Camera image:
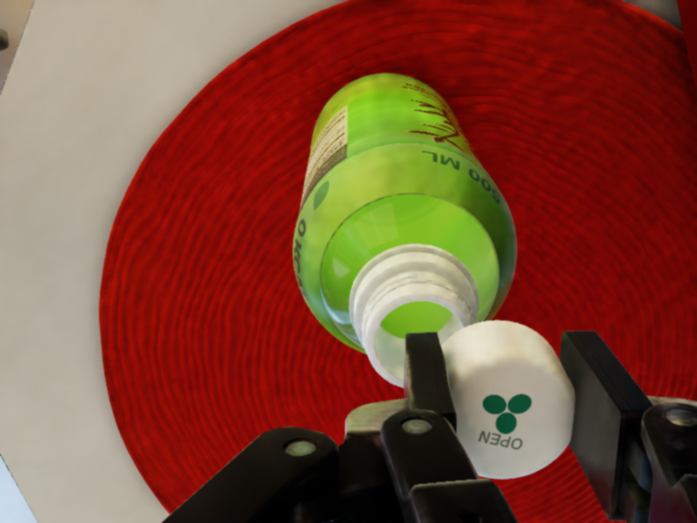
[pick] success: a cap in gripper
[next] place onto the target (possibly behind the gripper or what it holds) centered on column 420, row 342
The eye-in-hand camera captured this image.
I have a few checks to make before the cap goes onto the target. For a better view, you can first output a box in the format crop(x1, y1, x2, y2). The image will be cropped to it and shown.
crop(220, 113, 630, 523)
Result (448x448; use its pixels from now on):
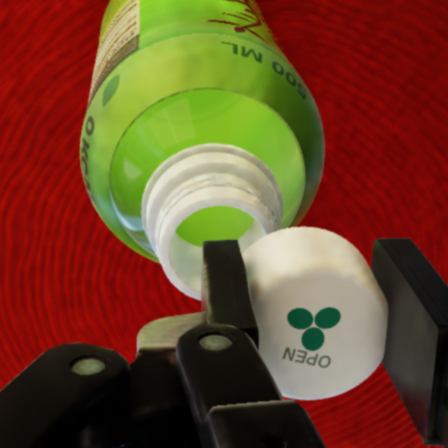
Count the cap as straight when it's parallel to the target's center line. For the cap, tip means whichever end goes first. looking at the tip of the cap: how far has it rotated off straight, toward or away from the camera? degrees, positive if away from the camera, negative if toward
+2°
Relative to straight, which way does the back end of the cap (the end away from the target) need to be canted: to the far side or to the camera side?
Far side
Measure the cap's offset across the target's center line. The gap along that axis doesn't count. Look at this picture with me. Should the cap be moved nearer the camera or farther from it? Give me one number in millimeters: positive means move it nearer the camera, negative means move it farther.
+10.4 mm
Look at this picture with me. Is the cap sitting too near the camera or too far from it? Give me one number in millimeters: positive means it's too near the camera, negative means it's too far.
-10.4 mm
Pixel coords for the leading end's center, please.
(298, 291)
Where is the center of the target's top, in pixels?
(219, 251)
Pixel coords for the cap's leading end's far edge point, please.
(313, 353)
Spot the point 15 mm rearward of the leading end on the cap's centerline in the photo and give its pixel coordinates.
(311, 328)
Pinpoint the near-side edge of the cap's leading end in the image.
(282, 226)
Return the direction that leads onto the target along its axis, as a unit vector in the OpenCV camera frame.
[0.00, -0.36, 0.93]
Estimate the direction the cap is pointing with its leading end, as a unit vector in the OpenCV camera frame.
[0.01, -0.33, 0.95]
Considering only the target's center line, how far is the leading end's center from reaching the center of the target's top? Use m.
0.0055 m
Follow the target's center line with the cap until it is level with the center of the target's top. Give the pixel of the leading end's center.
(293, 278)
